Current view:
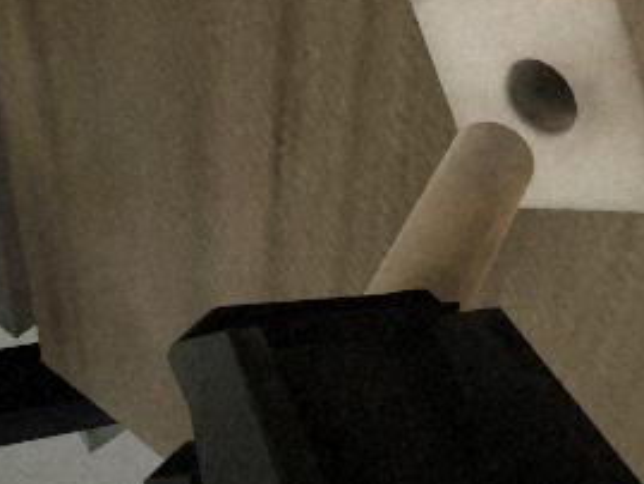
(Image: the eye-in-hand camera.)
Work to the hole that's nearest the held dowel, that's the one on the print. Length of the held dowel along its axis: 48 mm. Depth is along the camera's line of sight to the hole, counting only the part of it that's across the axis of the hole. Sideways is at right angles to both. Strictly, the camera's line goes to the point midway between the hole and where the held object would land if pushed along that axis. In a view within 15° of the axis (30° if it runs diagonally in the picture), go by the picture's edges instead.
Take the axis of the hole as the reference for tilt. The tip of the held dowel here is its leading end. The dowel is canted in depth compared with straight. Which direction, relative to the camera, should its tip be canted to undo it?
Toward the camera

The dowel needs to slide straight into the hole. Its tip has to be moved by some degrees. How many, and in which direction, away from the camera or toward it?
15 degrees, toward the camera.

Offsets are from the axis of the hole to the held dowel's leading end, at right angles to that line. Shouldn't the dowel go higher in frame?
Yes

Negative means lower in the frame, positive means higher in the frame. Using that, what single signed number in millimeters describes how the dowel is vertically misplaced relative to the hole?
-1.6 mm

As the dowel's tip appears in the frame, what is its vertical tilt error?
Tip tilted up
